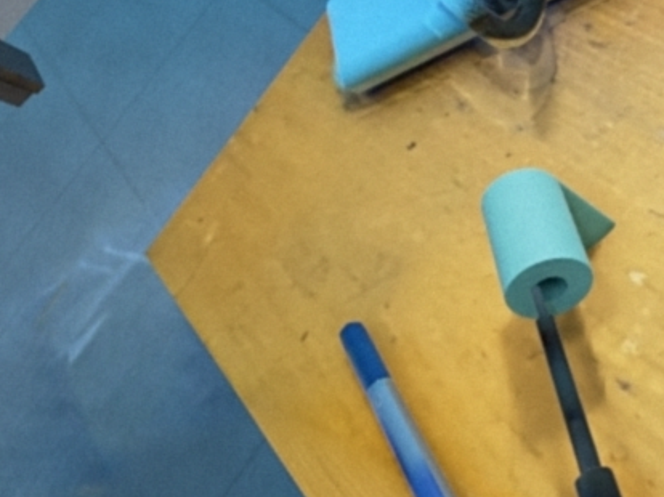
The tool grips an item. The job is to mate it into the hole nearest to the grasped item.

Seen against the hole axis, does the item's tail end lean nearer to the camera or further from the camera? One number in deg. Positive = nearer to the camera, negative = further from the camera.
-5
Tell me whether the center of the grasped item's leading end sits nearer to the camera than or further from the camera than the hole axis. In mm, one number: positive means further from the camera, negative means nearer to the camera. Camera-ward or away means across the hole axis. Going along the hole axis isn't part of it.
-4.1
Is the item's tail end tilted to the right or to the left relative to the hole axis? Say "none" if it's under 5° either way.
none
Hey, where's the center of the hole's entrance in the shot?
(549, 289)
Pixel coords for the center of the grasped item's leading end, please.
(534, 288)
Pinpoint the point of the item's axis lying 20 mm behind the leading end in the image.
(558, 360)
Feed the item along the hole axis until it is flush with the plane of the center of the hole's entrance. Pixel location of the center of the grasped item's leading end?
(533, 283)
